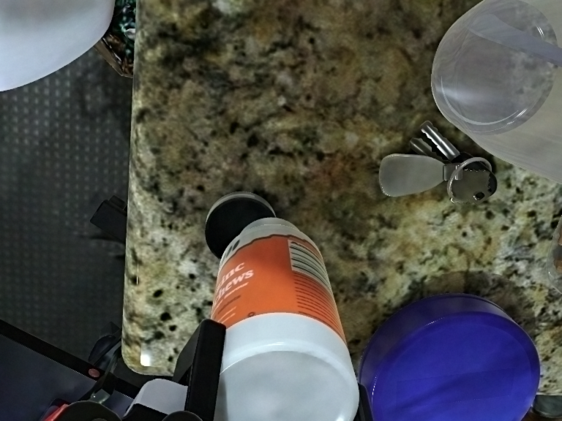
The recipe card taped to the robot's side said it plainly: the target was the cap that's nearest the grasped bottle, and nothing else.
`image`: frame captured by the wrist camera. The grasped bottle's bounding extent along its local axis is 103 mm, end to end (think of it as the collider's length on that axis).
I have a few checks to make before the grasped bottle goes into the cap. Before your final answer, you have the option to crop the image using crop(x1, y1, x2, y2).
crop(160, 111, 470, 421)
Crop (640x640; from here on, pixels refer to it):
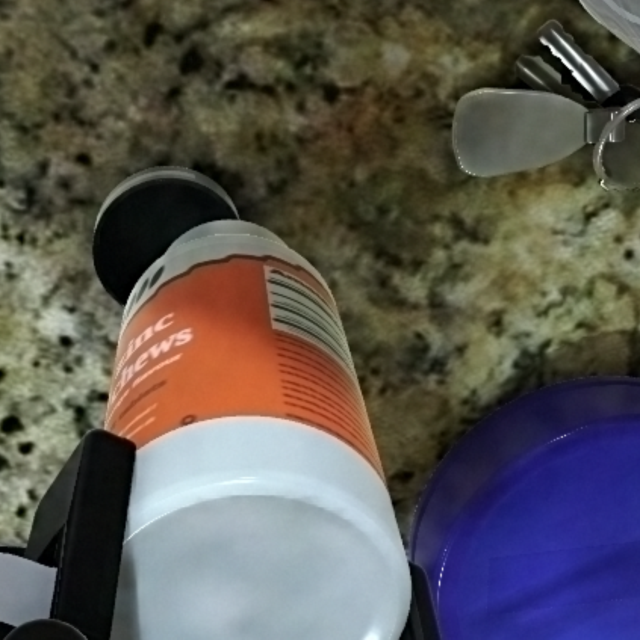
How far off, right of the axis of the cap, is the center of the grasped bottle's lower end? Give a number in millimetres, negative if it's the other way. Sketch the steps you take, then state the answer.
Leading end at [228, 285], cap at [169, 251]
Gap along the axis ≈ 8.4 mm
Pushed straight in, it lands at [225, 273]
Its miss has a component of 52.8 px right
Scale that way ≈ 3.82 px/mm
Offset = 52.8 / 3.82 = 13.8 mm
=> 13.8
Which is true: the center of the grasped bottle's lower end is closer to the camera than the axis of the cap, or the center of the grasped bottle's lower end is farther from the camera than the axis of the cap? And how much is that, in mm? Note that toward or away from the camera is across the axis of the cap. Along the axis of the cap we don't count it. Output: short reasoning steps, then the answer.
Leading end at [228, 285], cap at [169, 251]
Gap along the axis ≈ 8.4 mm
Pushed straight in, it lands at [225, 273]
Its miss has a component of 29.0 px farther from the camera
Scale that way ≈ 3.55 px/mm
Offset = 29.0 / 3.55 = 8.2 mm
=> Farther, 8.2 mm
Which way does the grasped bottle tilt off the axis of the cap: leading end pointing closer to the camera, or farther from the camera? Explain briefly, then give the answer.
Leading end at [228, 285]
50 mm back along its center line: [234, 401]
If it were straight, that would be at [248, 381]
The difference has a component of 18.9 px farther from the camera
At about 4.36 px/mm, that's 18.9 / 4.36 = 4.3 mm
Its rear end leans asin(4.3 / 50) = 5° that way, so its leading end points closer to the camera
=> Closer
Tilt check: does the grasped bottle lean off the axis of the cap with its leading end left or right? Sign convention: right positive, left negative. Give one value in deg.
4
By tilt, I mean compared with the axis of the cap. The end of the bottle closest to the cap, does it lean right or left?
It leans right.
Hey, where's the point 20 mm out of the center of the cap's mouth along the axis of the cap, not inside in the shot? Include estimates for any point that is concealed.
[171, 281]
